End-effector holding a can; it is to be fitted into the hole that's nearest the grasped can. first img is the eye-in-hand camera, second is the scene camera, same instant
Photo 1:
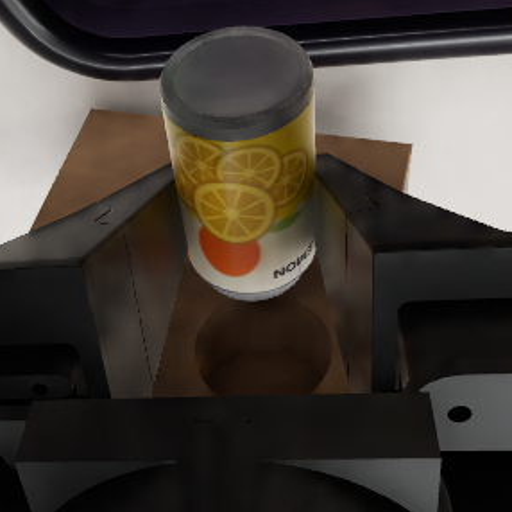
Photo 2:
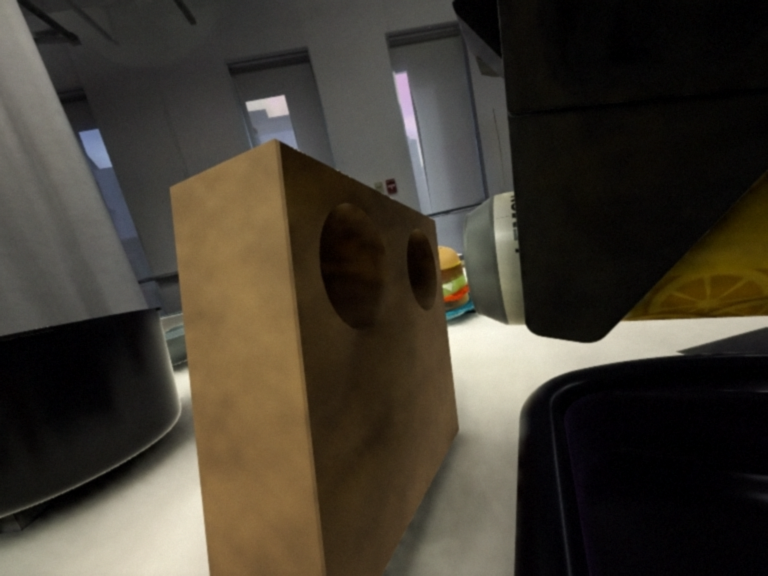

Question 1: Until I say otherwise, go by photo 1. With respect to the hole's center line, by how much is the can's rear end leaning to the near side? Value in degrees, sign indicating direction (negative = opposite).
0

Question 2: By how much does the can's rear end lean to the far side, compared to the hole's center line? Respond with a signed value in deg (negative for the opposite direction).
0

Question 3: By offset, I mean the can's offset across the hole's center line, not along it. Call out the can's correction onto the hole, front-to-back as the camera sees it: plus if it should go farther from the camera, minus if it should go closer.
-3.8 mm

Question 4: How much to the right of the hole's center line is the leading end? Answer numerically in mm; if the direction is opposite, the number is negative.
-0.5

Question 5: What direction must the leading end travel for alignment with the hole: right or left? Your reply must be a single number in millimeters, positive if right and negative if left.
0.5
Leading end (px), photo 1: (253, 260)
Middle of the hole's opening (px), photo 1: (262, 348)
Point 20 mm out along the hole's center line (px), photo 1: (258, 299)
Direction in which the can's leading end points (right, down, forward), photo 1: [0.15, 0.63, 0.76]
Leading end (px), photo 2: (474, 264)
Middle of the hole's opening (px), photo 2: (360, 267)
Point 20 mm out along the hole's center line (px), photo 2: (430, 255)
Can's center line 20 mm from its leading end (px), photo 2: (576, 250)
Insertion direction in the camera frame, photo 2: [-0.88, 0.11, 0.46]
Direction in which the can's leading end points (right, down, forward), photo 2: [-0.89, 0.10, 0.45]
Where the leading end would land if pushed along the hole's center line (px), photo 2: (364, 279)
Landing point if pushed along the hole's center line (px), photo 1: (259, 336)
